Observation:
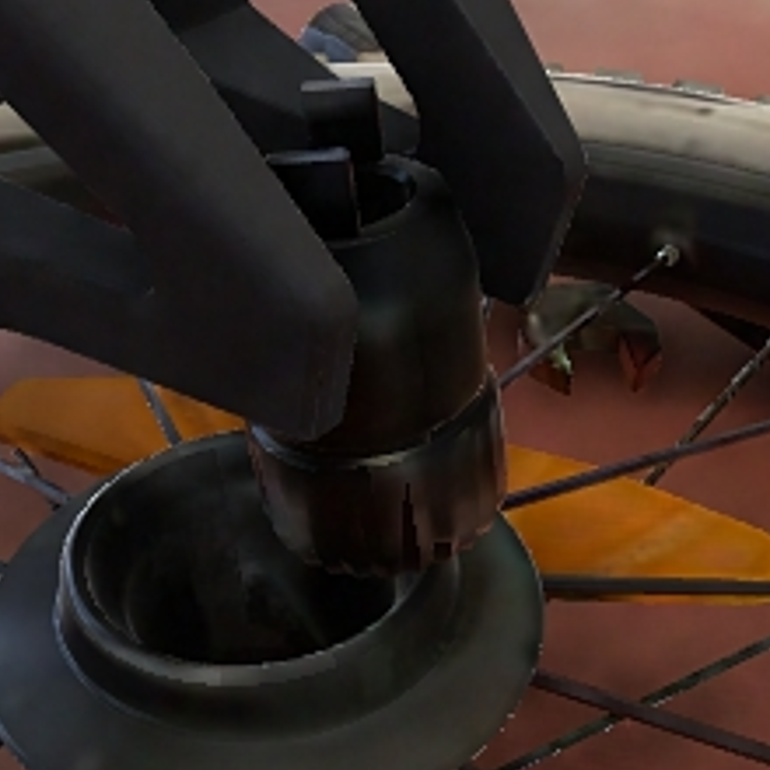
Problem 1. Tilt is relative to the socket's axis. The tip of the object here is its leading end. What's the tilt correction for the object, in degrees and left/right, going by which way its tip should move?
6° left
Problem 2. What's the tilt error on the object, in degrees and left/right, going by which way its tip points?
6° right
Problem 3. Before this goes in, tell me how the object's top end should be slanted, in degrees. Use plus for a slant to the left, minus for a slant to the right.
-6°
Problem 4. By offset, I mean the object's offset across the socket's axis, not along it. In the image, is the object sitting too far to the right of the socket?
Yes
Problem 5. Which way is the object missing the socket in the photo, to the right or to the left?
It's missing it to the right.
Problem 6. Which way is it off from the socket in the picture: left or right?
Right
